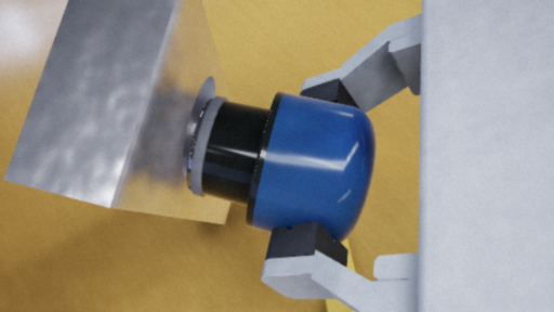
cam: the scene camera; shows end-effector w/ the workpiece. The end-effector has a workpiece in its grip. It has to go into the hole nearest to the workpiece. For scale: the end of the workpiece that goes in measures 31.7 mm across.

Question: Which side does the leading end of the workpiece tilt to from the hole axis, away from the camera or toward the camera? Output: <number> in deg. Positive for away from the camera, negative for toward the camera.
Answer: 0.7
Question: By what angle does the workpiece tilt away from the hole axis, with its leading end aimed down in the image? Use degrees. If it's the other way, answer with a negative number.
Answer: 1.0
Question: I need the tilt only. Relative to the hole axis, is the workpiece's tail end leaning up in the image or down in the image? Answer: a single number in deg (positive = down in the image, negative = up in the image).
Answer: -1.0
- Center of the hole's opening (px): (200, 126)
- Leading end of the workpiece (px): (201, 144)
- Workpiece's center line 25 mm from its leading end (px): (279, 162)
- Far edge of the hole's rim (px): (209, 130)
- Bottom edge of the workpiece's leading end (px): (190, 190)
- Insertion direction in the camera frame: [-0.97, -0.25, 0.03]
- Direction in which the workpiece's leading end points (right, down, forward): [-0.97, -0.23, 0.04]
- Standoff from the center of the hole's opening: 2.2 mm
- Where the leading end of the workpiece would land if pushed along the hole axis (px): (194, 142)
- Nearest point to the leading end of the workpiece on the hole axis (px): (206, 128)
